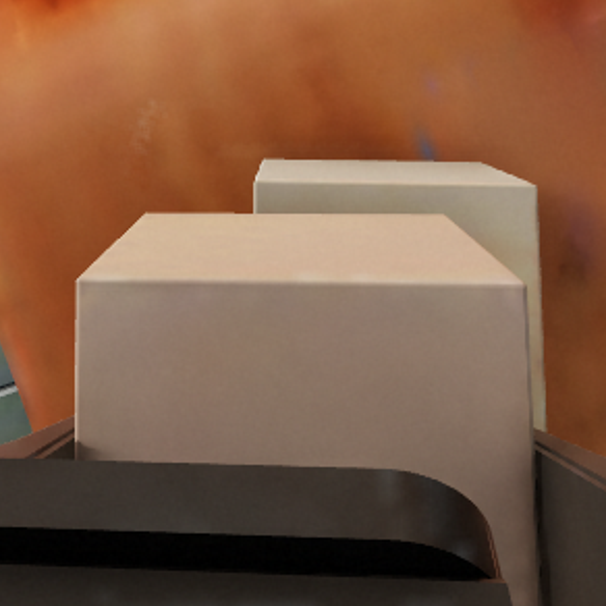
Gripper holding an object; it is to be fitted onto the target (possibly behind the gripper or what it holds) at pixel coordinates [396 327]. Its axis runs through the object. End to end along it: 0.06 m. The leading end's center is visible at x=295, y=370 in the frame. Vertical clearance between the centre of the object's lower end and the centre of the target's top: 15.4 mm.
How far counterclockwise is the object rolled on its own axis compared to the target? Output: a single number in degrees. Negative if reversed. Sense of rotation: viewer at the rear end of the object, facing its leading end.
1
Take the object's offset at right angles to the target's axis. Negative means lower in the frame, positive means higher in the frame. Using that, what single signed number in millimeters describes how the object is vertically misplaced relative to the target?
-4.4 mm
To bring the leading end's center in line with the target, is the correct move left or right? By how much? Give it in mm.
20.8 mm right
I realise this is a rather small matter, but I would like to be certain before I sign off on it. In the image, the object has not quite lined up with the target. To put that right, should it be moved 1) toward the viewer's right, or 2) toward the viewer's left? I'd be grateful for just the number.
1
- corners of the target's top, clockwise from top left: x=252, y=178, x=539, y=183, x=551, y=487, x=252, y=473
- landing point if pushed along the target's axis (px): x=295, y=347
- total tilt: 1°
